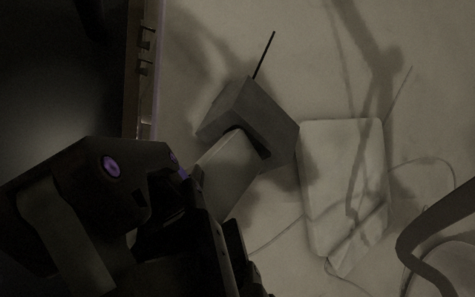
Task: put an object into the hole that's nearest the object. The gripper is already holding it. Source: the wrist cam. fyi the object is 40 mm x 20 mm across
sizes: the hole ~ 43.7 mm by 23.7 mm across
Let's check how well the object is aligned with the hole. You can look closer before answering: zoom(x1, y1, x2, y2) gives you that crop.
zoom(160, 70, 330, 240)
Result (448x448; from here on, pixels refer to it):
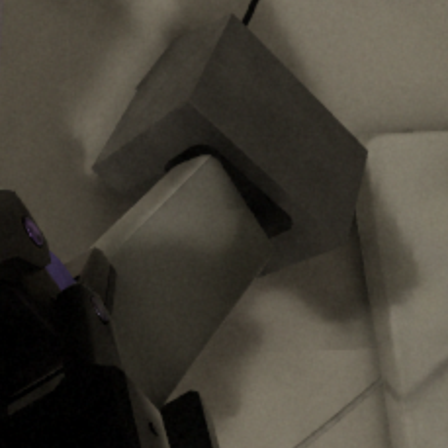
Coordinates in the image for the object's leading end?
[228, 206]
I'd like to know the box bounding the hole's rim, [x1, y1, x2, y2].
[157, 138, 300, 246]
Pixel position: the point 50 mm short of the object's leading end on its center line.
[139, 308]
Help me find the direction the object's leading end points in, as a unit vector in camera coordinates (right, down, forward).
[0.50, -0.55, 0.67]
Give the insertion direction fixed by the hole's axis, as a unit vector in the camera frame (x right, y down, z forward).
[0.30, -0.72, 0.62]
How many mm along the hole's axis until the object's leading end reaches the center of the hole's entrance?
5.2 mm
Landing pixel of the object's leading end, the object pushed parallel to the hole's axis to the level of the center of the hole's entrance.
[232, 194]
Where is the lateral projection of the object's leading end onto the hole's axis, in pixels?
[224, 208]
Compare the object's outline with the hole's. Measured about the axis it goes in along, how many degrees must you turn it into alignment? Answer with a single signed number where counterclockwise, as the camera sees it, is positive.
+6.7 degrees
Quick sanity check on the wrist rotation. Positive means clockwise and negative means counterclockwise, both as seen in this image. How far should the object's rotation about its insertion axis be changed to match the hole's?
-6.7°
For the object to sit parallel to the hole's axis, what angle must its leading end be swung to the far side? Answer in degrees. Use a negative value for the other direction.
-5.7
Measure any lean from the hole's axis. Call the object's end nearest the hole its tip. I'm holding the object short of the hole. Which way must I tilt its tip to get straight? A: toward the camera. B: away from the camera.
A
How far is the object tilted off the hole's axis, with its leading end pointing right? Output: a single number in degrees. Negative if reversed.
14.2
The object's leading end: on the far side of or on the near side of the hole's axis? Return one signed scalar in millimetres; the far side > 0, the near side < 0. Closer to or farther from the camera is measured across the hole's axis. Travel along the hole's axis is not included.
-1.7
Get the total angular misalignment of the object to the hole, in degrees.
15.3°
